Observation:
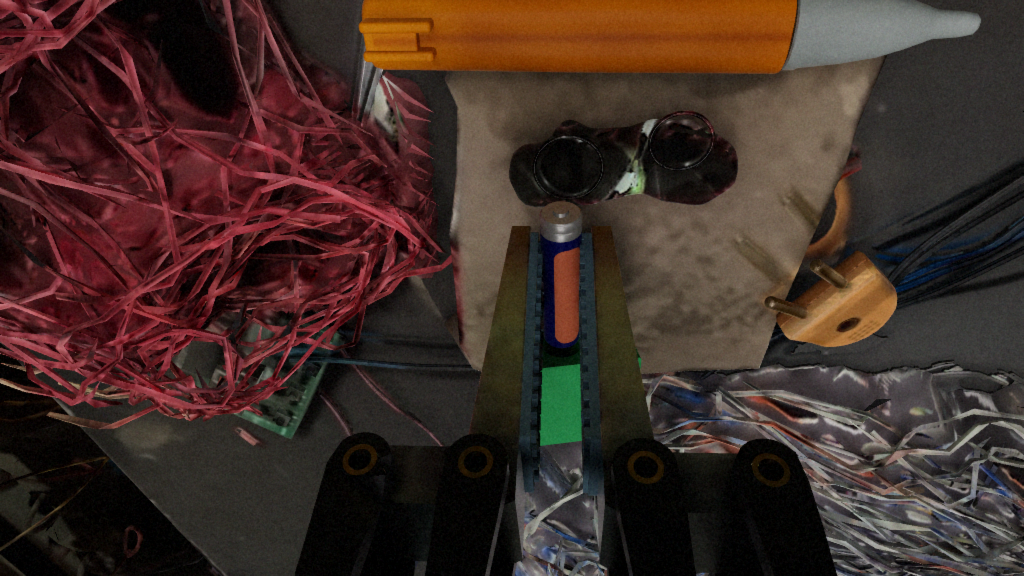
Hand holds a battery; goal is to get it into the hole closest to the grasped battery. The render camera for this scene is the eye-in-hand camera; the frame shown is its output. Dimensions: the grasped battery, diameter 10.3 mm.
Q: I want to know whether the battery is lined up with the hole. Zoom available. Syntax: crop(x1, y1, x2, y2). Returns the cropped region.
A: crop(480, 210, 670, 400)
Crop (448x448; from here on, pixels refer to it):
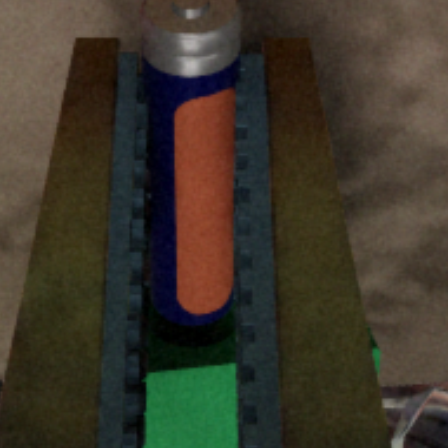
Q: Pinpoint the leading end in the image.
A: [192, 296]
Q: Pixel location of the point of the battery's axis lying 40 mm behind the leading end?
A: [190, 33]
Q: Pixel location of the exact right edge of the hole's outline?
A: [237, 319]
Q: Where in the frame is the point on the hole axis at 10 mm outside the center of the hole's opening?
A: [193, 253]
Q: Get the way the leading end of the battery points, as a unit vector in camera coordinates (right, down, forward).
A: [0.06, 0.73, 0.68]
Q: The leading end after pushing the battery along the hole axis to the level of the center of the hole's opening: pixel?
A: [192, 328]
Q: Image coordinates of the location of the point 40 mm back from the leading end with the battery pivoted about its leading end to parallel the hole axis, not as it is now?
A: [200, 0]
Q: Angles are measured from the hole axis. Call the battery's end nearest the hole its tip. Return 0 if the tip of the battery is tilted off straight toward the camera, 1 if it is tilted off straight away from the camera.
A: 1
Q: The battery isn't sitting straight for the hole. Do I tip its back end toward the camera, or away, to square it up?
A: Away
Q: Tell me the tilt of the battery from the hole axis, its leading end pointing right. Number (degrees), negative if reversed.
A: 1
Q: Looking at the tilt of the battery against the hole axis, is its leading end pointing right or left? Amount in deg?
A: Right, 1°
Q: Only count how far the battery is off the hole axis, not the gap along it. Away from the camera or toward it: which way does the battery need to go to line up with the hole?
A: away
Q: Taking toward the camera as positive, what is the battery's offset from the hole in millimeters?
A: 2 mm
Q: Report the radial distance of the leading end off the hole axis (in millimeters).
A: 2 mm
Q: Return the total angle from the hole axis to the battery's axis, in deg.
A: 9°
